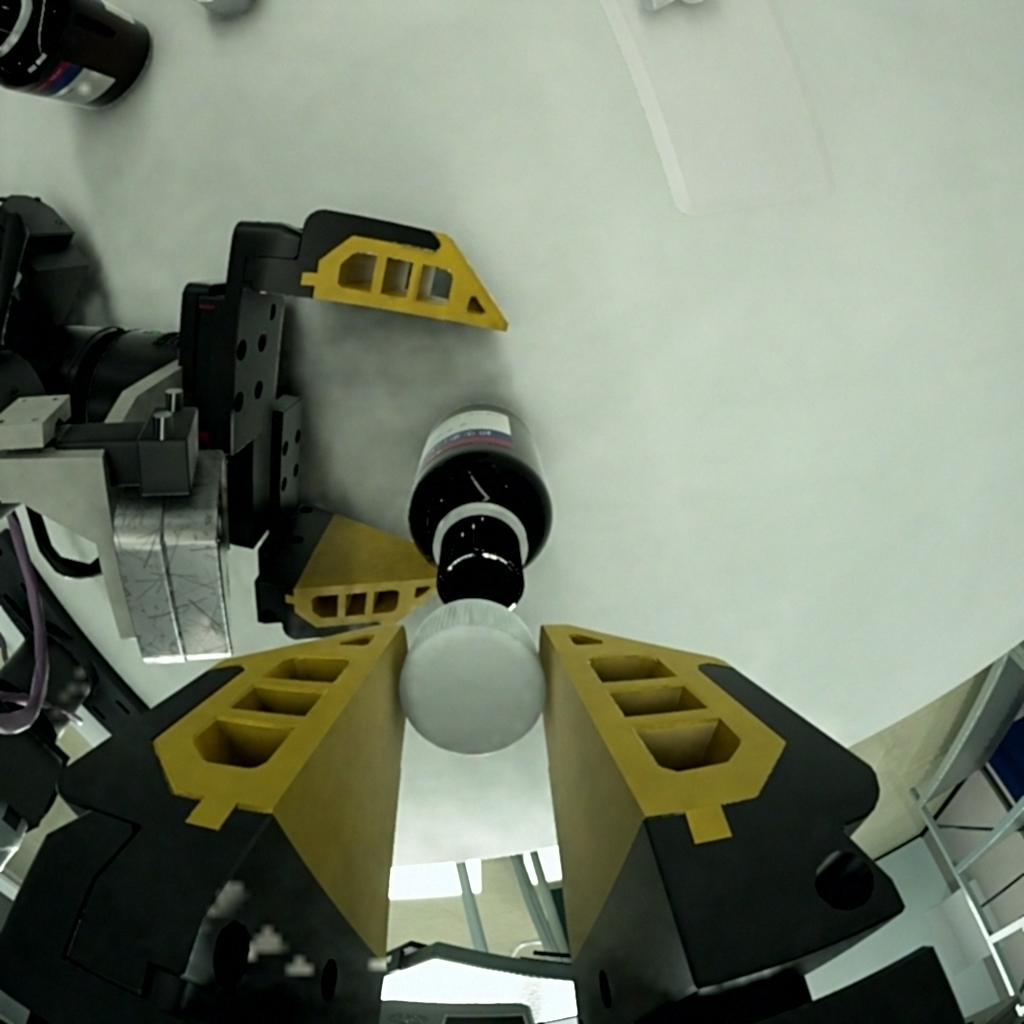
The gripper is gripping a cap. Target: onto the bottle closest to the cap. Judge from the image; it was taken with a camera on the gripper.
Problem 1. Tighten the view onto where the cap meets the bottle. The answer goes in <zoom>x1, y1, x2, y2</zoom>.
<zoom>300, 470, 650, 820</zoom>
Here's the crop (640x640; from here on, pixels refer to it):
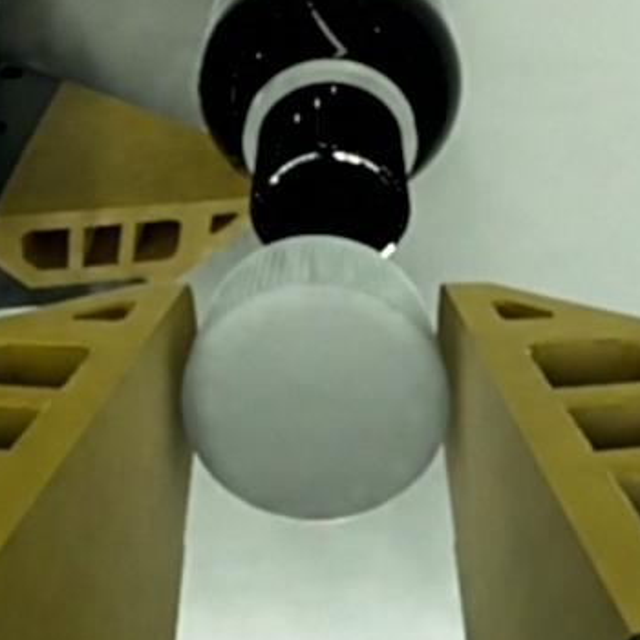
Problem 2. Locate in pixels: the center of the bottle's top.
[330, 212]
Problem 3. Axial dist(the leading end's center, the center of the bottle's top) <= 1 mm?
No
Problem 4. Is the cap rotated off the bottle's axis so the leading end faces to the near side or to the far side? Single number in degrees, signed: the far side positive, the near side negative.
24
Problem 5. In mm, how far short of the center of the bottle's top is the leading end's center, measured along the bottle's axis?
27.6 mm
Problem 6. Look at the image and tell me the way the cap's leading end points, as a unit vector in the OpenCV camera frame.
[-0.06, -0.06, 1.00]
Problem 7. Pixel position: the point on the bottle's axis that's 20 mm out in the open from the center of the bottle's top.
[330, 304]
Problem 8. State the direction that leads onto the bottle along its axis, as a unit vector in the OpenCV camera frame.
[-0.05, -0.46, 0.89]
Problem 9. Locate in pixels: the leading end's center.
[317, 346]
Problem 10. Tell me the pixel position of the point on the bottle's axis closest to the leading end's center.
[330, 346]
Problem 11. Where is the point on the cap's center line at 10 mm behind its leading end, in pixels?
[316, 377]
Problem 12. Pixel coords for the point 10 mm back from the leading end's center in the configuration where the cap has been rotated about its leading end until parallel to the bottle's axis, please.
[316, 408]
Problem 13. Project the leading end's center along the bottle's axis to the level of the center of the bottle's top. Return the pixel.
[318, 211]
